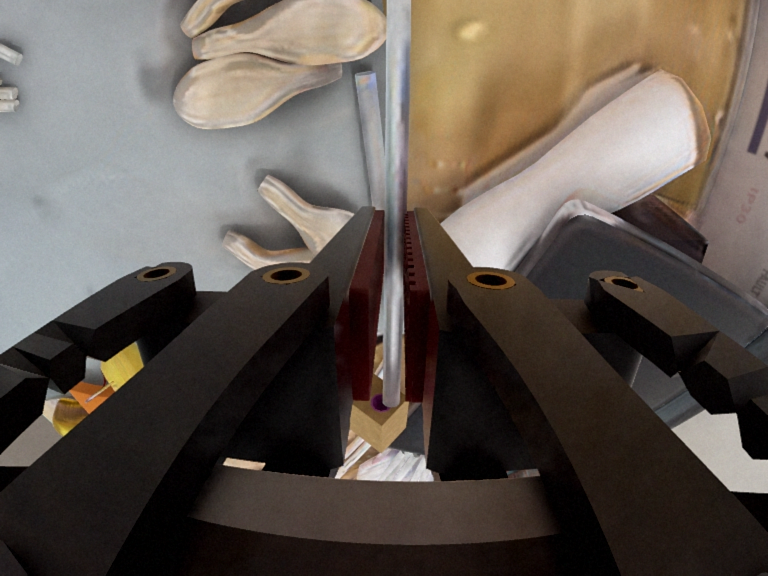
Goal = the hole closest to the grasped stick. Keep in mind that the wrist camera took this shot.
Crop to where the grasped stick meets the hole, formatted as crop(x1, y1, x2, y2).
crop(340, 330, 460, 450)
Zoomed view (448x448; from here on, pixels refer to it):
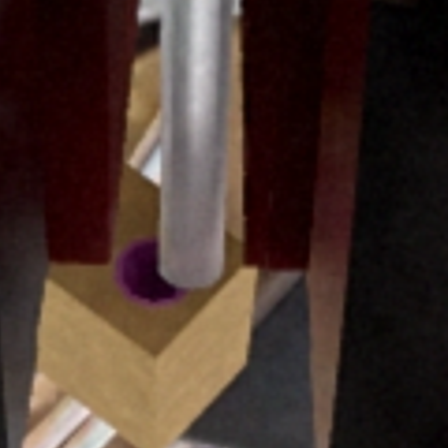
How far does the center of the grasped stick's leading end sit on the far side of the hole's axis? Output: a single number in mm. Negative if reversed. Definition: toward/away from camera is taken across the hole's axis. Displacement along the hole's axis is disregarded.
-3
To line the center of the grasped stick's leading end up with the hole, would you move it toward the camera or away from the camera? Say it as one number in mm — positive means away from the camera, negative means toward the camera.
3
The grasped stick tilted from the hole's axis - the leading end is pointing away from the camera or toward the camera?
Toward
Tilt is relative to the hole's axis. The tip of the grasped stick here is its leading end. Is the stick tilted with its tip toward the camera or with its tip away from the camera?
It's tilted 15° with its tip toward the camera.
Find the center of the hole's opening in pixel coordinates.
x=155, y=271
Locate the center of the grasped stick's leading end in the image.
x=191, y=268
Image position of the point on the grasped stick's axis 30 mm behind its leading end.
x=197, y=45
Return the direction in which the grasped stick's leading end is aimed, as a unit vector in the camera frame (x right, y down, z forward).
[-0.01, 0.89, 0.45]
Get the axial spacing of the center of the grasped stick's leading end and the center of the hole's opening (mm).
7 mm
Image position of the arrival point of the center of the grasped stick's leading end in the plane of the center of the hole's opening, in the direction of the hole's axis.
x=189, y=297
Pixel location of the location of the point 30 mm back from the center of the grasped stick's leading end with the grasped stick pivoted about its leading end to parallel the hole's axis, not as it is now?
x=197, y=103
